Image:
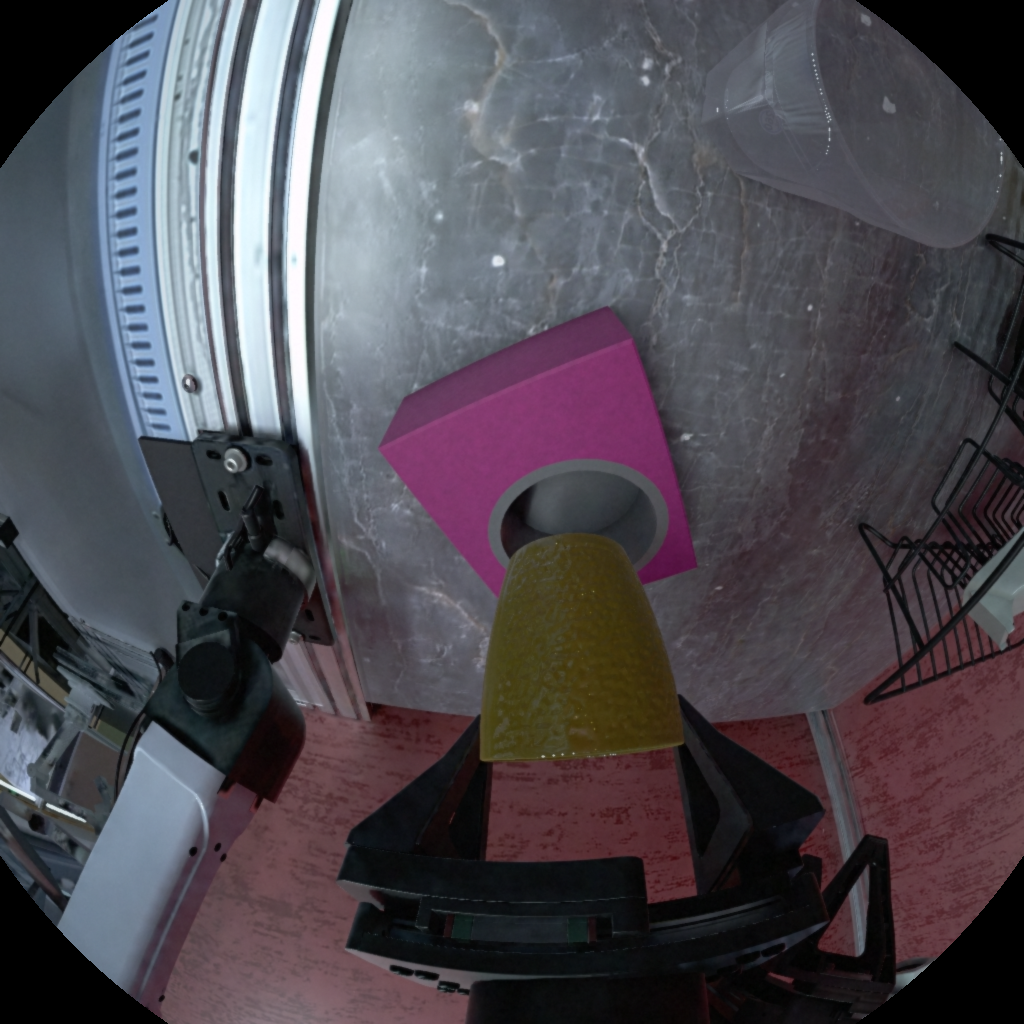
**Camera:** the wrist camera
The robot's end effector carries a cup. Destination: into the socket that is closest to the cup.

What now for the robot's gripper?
Tilt the cup's rear end 15° nearer to the camera, pivoting on its leading end. Shift the cup 7 mm to the right. Then push it straight in.
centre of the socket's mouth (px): (579, 535)
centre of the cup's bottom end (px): (567, 562)
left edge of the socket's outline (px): (501, 544)
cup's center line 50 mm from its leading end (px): (577, 679)
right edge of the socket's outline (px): (657, 525)
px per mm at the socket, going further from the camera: 1.6
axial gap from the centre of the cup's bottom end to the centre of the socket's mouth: 15 mm
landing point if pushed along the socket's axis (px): (565, 537)
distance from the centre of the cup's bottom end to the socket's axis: 7 mm
